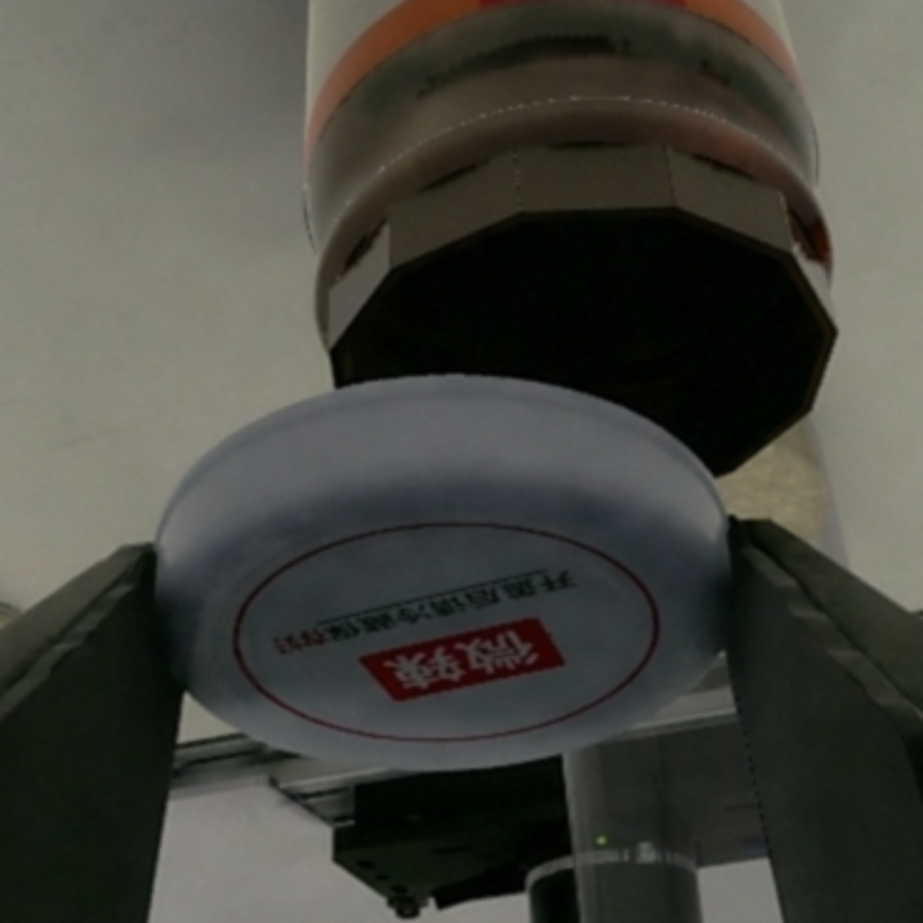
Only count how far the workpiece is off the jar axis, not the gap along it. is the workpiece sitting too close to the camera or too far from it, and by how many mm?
too far from the camera, 11.2 mm

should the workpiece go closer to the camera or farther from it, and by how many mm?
closer to the camera, 11.2 mm

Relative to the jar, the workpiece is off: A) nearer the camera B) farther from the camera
B

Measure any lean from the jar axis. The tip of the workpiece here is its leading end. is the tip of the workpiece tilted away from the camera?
yes

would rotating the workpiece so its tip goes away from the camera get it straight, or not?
no

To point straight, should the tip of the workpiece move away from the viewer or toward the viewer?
toward

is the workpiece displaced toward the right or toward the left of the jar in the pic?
toward the left

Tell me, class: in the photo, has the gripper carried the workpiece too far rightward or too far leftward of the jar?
It has carried it too far leftward.

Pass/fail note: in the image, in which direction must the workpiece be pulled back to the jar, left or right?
Right
